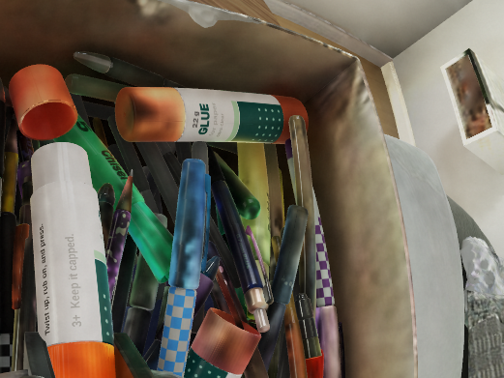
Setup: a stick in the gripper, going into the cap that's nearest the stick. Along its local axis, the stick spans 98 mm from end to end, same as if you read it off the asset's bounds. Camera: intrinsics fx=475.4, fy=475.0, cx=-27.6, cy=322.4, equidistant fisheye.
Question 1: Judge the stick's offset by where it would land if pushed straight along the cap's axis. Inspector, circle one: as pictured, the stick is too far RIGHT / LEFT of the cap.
Left
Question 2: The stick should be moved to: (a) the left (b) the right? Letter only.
b
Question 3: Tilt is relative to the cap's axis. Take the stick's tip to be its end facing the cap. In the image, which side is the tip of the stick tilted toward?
Right
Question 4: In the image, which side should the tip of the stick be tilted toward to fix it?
Left
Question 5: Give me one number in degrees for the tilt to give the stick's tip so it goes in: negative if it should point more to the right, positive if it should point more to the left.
+8.9°
